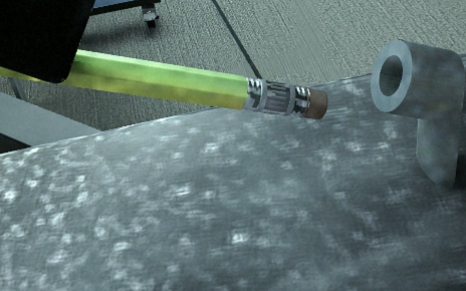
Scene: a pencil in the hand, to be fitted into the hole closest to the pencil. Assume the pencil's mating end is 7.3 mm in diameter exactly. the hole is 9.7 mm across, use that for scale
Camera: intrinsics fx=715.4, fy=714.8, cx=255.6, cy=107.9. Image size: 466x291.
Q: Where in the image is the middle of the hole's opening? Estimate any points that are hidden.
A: [390, 75]

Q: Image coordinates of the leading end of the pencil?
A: [322, 105]

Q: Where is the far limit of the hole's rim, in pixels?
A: [379, 74]

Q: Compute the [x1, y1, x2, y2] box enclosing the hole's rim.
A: [379, 55, 402, 96]

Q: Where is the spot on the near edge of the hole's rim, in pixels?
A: [402, 77]

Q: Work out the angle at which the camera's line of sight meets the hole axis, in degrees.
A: 58°

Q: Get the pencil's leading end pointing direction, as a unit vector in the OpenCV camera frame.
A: [0.93, 0.13, 0.35]

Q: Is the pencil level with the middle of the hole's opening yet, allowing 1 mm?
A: No

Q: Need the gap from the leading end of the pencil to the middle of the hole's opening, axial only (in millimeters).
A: 15.5 mm

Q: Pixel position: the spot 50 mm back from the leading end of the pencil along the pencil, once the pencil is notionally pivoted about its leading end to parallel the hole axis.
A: [102, 68]

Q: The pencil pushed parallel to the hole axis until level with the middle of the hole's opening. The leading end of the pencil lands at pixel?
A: [380, 114]

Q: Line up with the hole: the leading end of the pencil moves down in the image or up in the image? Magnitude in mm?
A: Up, 9.4 mm

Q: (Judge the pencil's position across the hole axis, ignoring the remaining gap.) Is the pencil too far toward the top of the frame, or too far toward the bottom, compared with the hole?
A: Too far toward the bottom

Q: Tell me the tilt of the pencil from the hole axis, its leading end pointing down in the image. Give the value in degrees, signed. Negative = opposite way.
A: -1

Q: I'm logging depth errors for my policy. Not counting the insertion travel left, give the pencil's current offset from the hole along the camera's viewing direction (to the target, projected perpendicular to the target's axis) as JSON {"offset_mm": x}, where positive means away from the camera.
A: {"offset_mm": 1.1}

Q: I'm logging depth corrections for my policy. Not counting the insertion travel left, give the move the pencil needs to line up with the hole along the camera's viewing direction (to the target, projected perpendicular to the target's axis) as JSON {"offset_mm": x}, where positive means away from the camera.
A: {"offset_mm": -1.1}

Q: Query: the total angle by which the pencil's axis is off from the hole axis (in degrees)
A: 2°
